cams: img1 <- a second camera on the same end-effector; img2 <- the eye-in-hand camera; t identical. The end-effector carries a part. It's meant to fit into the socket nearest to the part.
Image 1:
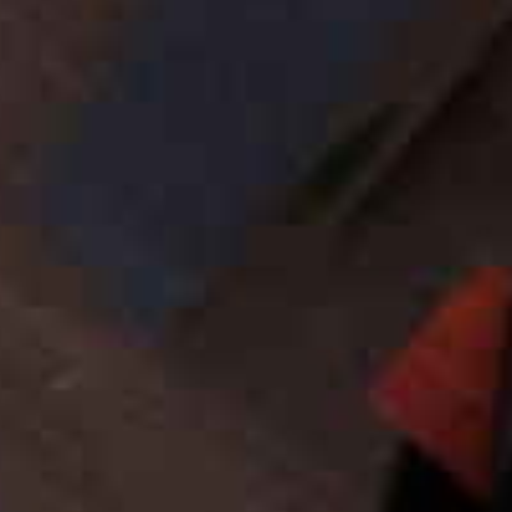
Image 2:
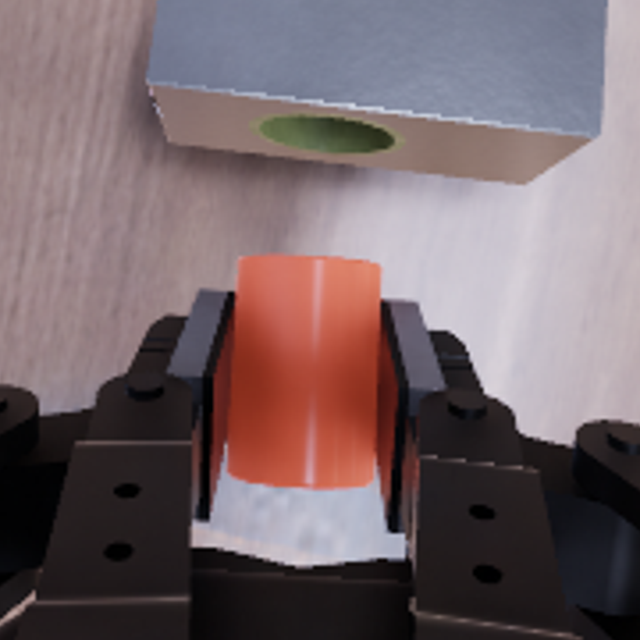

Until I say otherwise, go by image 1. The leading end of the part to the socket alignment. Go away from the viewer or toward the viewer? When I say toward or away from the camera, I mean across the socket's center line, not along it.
Away
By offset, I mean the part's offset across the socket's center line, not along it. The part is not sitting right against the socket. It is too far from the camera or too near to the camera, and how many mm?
Too near to the camera, by 11 mm.
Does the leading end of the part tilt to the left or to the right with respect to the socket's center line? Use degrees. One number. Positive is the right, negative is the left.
-3.8
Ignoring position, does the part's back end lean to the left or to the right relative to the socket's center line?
Right
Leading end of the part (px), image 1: (431, 331)
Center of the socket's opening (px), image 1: (348, 163)
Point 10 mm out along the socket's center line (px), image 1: (396, 211)
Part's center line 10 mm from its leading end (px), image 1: (488, 380)
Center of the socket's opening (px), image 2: (326, 135)
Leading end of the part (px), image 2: (309, 262)
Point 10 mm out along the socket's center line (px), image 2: (321, 185)
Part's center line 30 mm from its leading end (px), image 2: (301, 442)
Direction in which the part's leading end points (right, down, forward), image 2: [0.05, -0.98, 0.18]
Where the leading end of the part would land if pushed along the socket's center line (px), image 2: (325, 115)
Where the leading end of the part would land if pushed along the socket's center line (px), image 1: (294, 192)
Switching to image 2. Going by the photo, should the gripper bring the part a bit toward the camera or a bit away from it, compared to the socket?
A bit away from the camera, 14 mm.
